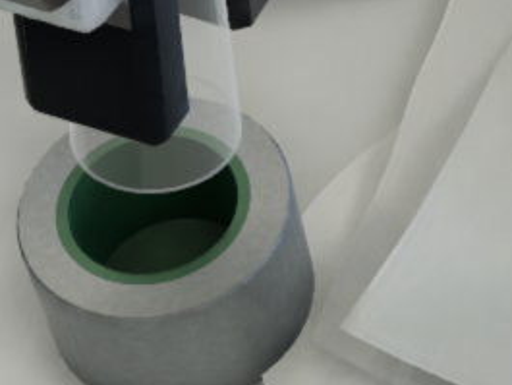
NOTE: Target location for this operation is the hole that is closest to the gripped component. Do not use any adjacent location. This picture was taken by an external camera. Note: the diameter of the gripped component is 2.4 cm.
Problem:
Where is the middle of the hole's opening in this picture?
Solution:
(152, 203)
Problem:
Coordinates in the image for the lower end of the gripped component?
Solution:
(155, 133)
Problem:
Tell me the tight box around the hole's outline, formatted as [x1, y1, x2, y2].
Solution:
[67, 135, 238, 274]
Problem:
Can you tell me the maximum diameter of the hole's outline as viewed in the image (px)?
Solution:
173 px
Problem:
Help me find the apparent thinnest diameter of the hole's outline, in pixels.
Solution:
135 px
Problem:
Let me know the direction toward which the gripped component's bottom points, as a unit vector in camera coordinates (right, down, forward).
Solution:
[0.12, 0.70, 0.70]
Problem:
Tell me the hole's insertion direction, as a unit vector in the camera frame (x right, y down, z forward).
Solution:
[0.24, 0.59, 0.78]
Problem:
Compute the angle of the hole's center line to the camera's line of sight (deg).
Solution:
39°
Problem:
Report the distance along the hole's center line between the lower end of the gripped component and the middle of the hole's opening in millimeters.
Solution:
22 mm
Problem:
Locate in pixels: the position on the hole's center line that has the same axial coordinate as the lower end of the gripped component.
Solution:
(123, 112)
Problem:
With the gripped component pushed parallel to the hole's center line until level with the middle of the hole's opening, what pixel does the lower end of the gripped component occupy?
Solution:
(183, 224)
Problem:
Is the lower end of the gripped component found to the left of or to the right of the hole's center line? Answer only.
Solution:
right
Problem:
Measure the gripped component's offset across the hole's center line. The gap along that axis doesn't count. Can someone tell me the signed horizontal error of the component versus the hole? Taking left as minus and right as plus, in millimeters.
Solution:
+3 mm
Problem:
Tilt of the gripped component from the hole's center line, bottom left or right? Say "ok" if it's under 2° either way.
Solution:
left
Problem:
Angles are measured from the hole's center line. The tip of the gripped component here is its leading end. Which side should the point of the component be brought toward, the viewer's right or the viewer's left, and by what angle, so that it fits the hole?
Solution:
The viewer's right, 8°
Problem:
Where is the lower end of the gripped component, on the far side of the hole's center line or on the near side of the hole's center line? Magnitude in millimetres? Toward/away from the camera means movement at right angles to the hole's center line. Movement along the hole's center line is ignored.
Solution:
near side, 5 mm
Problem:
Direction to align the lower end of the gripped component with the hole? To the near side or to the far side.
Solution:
far side
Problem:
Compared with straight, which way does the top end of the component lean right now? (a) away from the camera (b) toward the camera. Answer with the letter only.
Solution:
a
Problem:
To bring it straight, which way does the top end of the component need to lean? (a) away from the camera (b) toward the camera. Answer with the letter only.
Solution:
b
